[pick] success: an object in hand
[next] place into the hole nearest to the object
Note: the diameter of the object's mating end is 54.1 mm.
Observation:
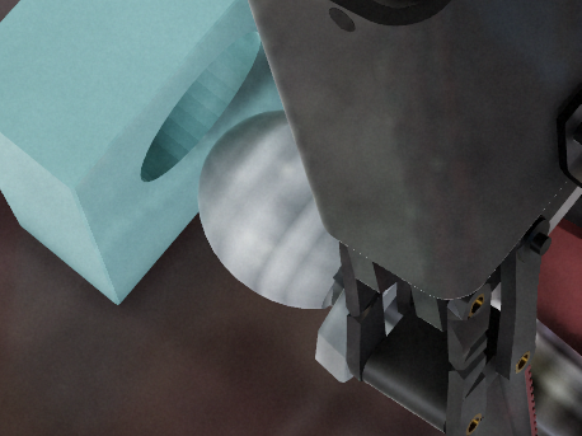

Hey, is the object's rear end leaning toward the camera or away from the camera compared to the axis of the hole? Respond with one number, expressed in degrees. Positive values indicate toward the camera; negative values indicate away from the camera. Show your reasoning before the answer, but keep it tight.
If it were straight, the object would be seen about 78° from end-on
It's seen about 76° from end-on
Its rear end leans 78 - 76 = 2° toward the camera, so its leading end points away from the camera
Final answer: 2
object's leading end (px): (218,144)
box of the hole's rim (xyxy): [140, 32, 260, 182]
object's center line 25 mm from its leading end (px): (284,196)
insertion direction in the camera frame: [-0.77, -0.61, 0.21]
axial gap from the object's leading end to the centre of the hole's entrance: 10.5 mm
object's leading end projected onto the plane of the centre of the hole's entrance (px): (191,122)
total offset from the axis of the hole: 5.5 mm
